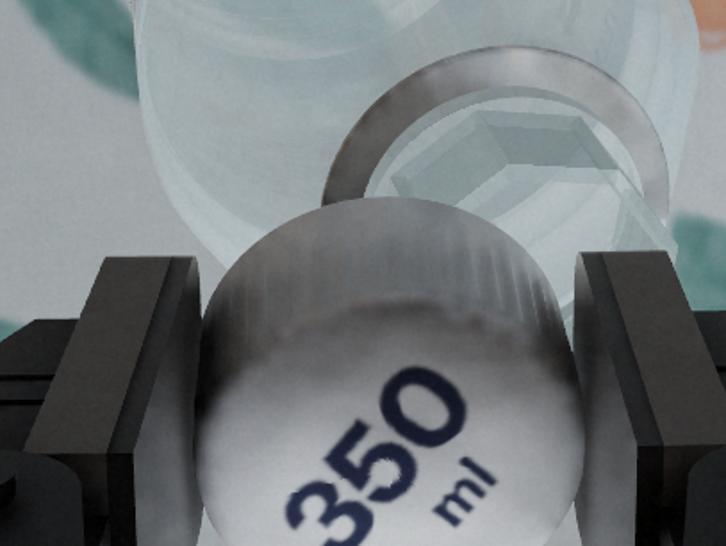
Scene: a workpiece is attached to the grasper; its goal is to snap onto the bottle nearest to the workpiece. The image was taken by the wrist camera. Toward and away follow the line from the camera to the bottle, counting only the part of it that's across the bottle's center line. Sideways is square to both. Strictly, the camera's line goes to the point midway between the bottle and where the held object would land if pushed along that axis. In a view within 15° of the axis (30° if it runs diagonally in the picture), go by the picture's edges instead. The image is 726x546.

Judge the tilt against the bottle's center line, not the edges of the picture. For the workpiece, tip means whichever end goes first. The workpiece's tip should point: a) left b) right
a

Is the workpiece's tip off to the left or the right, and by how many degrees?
The right, 8°

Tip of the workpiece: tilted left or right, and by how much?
Right by 8°

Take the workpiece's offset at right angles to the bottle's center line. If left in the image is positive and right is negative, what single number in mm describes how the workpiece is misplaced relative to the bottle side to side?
+13.9 mm

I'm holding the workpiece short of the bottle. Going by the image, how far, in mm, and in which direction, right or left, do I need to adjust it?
13.9 mm, right
